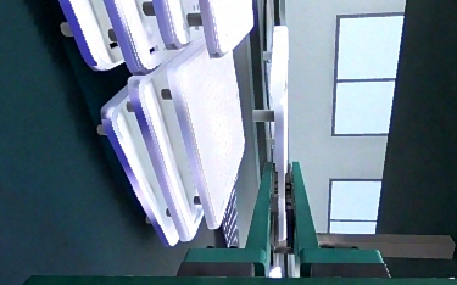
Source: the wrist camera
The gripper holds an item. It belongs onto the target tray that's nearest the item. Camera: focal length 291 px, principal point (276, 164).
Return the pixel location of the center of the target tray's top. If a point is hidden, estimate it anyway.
(224, 123)

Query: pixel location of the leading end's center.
(262, 132)

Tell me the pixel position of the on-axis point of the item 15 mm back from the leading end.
(282, 132)

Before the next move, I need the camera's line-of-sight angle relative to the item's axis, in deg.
85.2°

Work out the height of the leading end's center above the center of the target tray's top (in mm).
30 mm

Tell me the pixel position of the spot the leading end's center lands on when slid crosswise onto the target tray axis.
(263, 122)

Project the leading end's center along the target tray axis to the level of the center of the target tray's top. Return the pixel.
(222, 132)

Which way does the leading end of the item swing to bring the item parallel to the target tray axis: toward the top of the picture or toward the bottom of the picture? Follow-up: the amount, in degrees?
down, 1.0°

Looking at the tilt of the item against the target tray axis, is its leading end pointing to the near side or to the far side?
near side

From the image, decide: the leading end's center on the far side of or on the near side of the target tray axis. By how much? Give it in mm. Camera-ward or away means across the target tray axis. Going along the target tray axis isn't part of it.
Can't tell exactly from this view: probably between 18 mm to the near side and 3 mm to the near side. I'd look again from closer, or from another side.

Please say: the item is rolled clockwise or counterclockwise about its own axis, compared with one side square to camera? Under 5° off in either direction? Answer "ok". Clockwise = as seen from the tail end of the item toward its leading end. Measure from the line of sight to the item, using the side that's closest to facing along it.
counterclockwise
